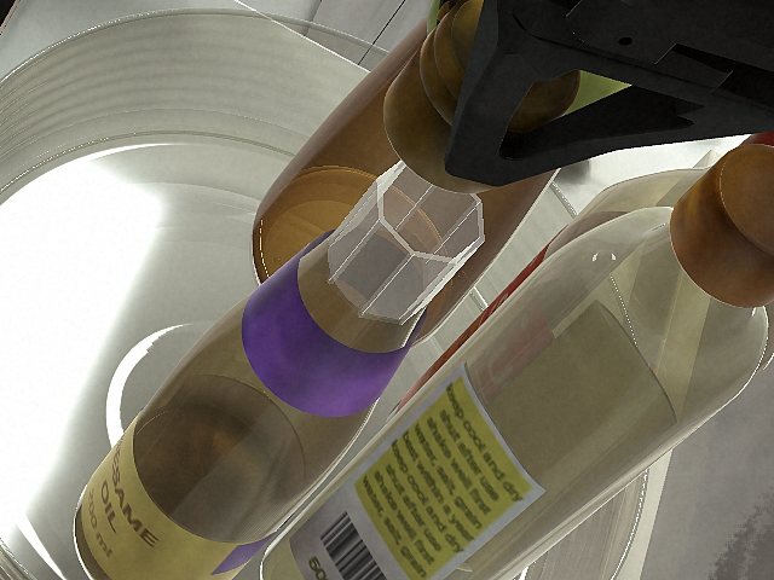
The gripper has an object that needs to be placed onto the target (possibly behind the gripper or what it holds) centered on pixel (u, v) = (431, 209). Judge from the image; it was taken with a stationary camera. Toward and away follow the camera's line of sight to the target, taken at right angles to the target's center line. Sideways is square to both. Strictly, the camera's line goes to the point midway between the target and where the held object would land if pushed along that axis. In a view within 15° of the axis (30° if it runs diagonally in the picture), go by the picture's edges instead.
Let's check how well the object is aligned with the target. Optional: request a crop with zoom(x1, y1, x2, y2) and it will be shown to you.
zoom(290, 0, 640, 350)
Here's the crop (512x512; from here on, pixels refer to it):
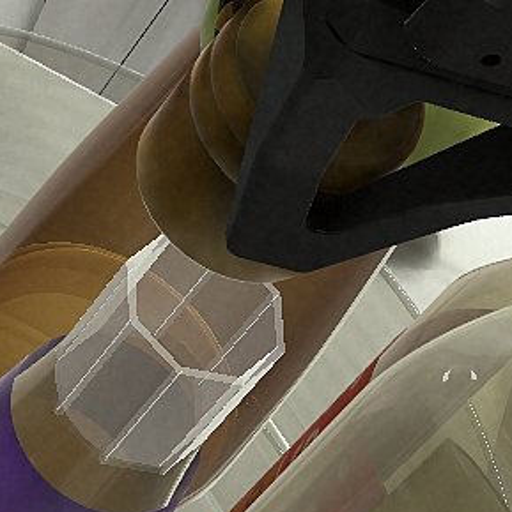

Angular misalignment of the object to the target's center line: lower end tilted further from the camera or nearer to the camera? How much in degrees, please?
0 degrees

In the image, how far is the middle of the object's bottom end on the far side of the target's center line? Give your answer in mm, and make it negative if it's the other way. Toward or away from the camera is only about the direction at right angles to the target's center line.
14.9

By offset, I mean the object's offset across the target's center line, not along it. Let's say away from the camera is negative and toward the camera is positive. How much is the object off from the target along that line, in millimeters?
-14.9 mm

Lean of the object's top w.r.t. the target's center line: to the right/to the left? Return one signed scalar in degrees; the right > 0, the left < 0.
1

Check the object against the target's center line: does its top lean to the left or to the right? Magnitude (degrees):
Right, 1 degree

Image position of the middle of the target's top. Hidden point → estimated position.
[206, 306]

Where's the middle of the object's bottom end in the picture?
[232, 191]

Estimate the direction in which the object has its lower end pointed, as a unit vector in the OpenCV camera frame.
[-0.41, 0.46, 0.79]

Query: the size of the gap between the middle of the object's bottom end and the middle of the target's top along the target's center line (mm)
7.9 mm

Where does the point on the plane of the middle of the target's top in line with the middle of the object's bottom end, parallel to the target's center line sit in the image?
[211, 217]

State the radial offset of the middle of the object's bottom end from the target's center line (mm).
17.1 mm
